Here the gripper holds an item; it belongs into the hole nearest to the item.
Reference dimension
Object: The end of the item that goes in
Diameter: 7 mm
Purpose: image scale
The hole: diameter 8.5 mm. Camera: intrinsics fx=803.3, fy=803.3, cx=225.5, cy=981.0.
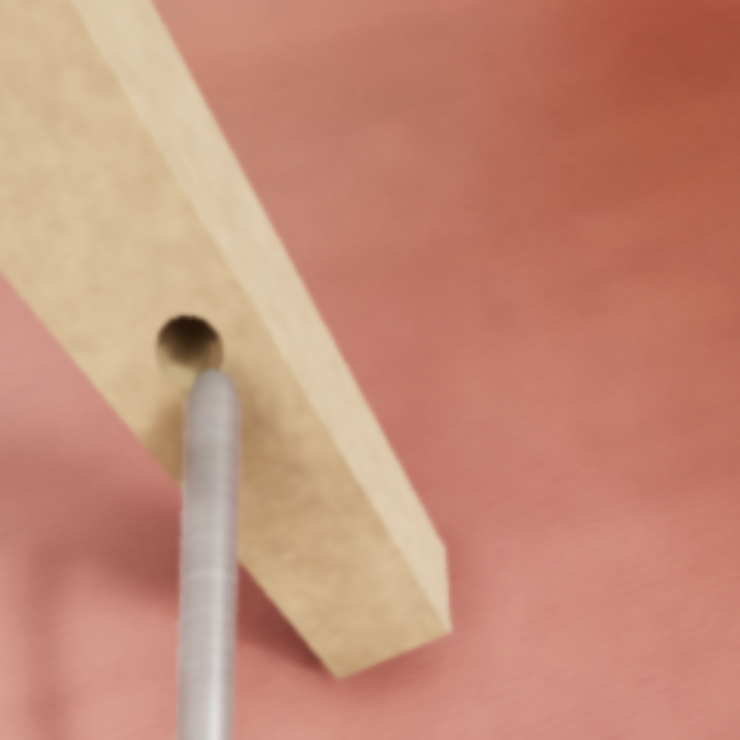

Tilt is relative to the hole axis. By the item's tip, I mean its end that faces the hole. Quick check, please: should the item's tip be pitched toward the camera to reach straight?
No

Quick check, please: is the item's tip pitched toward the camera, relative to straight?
Yes

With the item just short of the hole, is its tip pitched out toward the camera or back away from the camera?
Out toward the camera

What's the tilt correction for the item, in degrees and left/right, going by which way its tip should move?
3° right

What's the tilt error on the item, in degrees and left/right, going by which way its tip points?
3° left

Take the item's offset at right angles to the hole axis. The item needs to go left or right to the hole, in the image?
Left

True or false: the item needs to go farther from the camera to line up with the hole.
False

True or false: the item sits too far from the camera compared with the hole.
True
